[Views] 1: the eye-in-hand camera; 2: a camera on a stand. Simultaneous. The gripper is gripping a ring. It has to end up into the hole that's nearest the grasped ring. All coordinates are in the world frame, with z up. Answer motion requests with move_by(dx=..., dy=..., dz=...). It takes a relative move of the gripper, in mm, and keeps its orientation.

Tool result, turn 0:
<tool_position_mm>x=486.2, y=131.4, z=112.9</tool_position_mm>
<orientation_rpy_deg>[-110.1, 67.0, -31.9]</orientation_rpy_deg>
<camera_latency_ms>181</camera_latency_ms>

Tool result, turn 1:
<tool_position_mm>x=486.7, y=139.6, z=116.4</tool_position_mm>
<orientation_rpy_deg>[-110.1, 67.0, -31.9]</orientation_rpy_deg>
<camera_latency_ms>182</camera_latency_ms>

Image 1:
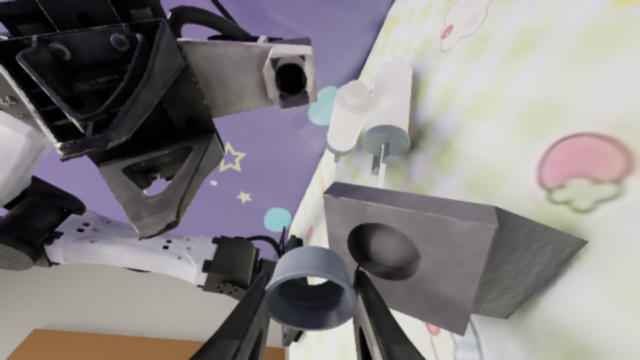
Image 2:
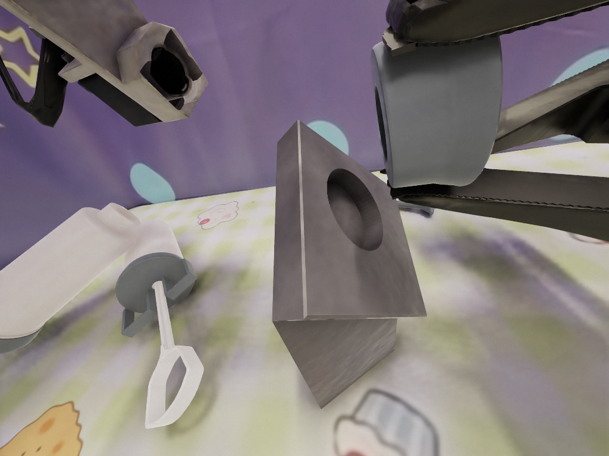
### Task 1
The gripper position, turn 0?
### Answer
x=486.2, y=131.4, z=112.9
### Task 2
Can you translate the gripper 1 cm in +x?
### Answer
move_by(dx=10.0, dy=0.0, dz=0.0)
